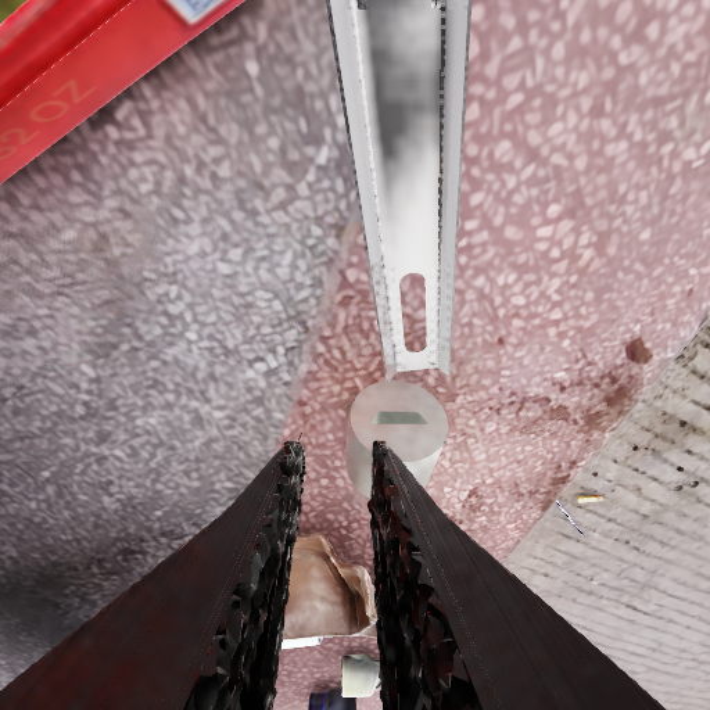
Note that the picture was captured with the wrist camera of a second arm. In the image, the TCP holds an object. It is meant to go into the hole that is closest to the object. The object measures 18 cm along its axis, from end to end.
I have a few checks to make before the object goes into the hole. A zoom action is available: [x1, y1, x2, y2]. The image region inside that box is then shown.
[220, 130, 610, 520]
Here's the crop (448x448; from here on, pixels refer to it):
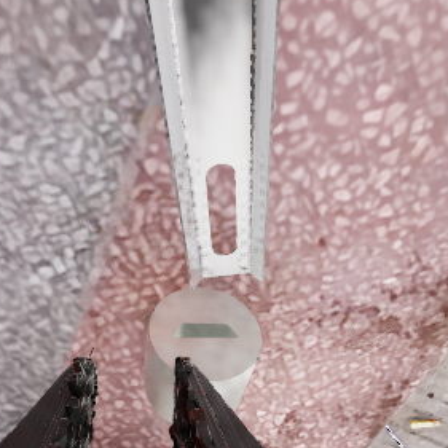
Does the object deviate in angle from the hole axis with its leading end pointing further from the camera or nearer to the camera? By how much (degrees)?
further, 8°
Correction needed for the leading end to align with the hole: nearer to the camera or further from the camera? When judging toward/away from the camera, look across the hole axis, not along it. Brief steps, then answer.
Leading end at (225, 279), hole at (205, 330)
Gap along the axis ≈ 26.2 mm
Pushed straight in, it lands at (212, 329)
Its miss has a component of 2.8 px further from the camera
Scale that way ≈ 2.34 px/mm
Offset = 2.8 / 2.34 = 1.2 mm
So: nearer
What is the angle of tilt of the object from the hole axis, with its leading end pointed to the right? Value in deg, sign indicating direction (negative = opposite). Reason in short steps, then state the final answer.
Leading end at (225, 279)
50 mm back along its center line: (218, 139)
If it were straight, that would be at (266, 128)
The difference has a component of 42.7 px to the left
At about 4.64 px/mm, that's 42.7 / 4.64 = 9.2 mm
Its back end leans asin(9.2 / 50) = 11° that way, so its leading end points to the right
So: 11
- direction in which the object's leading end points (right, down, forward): [0.16, 0.64, 0.76]
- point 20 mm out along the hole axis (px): (214, 293)
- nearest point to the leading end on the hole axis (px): (217, 280)
